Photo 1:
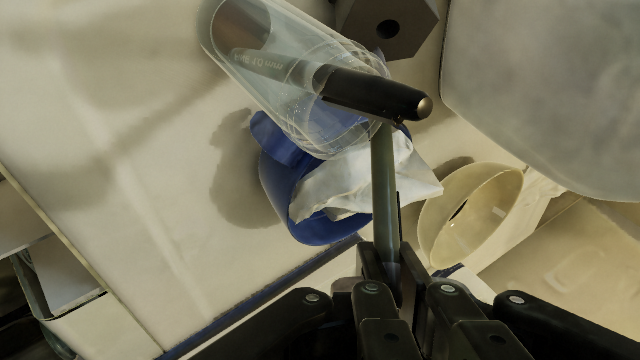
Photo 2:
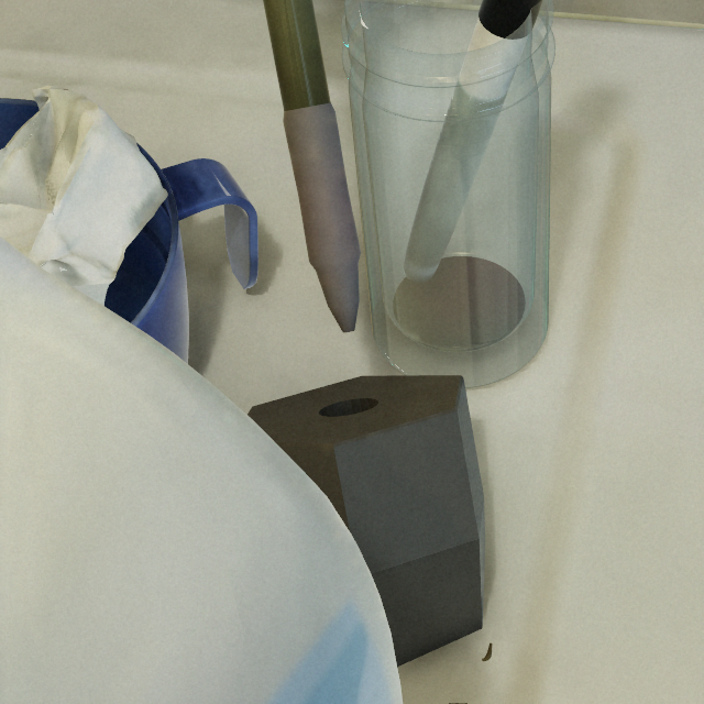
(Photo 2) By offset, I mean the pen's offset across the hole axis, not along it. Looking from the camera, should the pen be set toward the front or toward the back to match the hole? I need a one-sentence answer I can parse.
It should be set toward the front.
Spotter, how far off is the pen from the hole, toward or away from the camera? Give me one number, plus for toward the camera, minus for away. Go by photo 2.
-6.8 mm
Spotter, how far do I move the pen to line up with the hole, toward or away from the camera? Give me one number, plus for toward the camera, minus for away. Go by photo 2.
+6.8 mm
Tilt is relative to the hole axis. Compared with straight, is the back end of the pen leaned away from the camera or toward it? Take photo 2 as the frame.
Away from the camera
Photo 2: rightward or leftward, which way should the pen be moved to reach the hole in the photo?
leftward
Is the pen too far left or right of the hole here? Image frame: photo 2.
right
